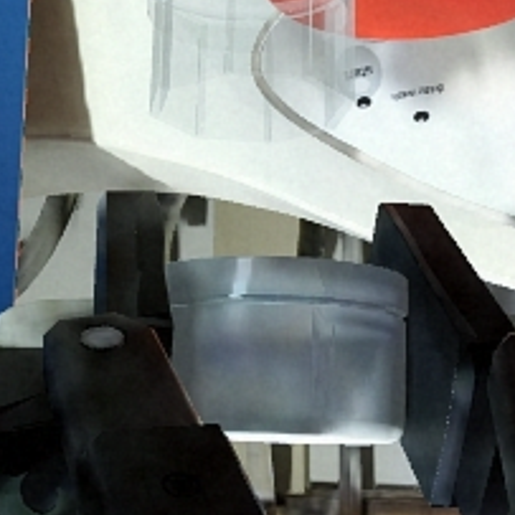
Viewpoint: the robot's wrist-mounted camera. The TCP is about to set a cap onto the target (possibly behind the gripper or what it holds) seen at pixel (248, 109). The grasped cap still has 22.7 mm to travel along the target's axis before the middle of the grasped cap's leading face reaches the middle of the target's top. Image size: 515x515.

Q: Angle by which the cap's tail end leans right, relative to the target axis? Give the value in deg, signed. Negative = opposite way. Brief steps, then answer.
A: Leading end at x=276, y=277
10 mm back along its center line: x=275, y=359
If it were straight, that would be at x=275, y=358
The difference has a component of 0.0 px right
At about 8.43 px/mm, that's 0.0 / 8.43 = 0.0 mm
Its tail end leans asin(0.0 / 10) = 0° that way
=> 0
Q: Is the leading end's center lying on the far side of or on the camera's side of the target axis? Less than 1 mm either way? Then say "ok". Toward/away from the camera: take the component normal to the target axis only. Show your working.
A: Leading end at x=276, y=277, target at x=248, y=109
Gap along the axis ≈ 22.7 mm
Pushed straight on, it lands at x=279, y=102
Its miss has a component of 7.7 px towards the camera
Scale that way ≈ 2.84 px/mm
Offset = 7.7 / 2.84 = 2.7 mm
=> Camera's side
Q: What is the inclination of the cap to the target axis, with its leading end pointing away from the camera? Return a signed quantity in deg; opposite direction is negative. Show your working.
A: If it were straight, the cap would be seen about 76° from end-on
It's seen about 81° from end-on
Its tail end leans 81 - 76 = 5° away from the camera, so its leading end points towards the camera
=> -5
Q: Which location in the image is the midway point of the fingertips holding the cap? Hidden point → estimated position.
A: x=257, y=256
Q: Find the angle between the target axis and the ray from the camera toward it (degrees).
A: 69
